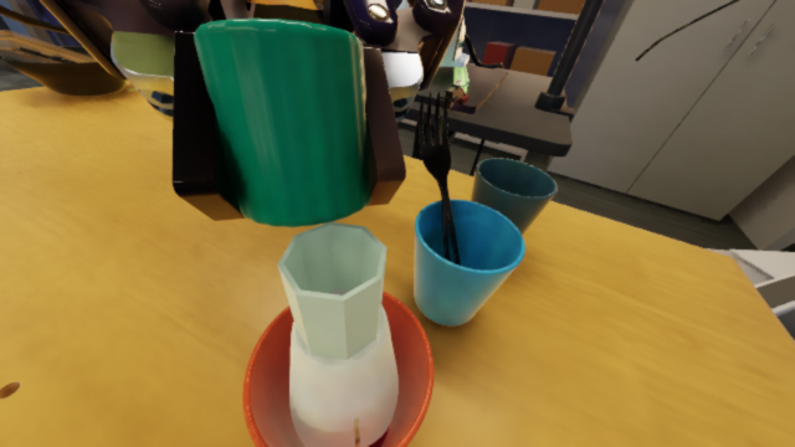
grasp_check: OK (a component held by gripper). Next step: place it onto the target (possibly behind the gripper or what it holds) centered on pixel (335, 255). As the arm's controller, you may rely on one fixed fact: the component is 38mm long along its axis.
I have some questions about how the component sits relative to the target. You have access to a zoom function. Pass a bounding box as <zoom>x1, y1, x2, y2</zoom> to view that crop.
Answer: <zoom>100, 0, 530, 430</zoom>
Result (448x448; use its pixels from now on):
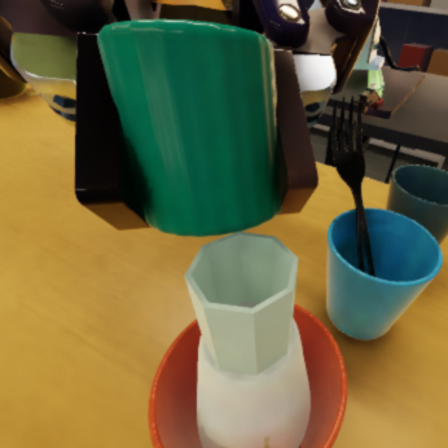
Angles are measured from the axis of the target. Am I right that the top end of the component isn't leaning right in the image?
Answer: Yes
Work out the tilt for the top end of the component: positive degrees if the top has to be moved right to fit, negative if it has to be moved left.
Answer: +2°
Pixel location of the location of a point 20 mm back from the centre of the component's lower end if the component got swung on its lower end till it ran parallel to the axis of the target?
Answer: (209, 136)
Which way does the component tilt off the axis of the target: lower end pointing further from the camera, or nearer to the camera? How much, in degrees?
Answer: 15° nearer
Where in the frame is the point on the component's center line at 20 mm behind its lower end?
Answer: (206, 131)
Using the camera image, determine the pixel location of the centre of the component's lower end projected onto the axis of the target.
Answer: (242, 239)
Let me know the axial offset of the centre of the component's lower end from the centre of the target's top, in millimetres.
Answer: 9.5
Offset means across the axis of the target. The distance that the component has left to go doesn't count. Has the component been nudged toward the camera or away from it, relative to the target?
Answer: Away from it
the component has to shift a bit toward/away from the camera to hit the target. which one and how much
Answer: toward, 12.5 mm
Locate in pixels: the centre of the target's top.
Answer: (244, 266)
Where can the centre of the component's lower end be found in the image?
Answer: (219, 210)
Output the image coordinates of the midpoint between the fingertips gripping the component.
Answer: (215, 211)
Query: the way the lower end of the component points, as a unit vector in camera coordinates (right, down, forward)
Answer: [0.00, 0.90, 0.44]
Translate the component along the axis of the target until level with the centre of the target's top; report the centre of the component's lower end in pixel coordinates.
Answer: (222, 237)
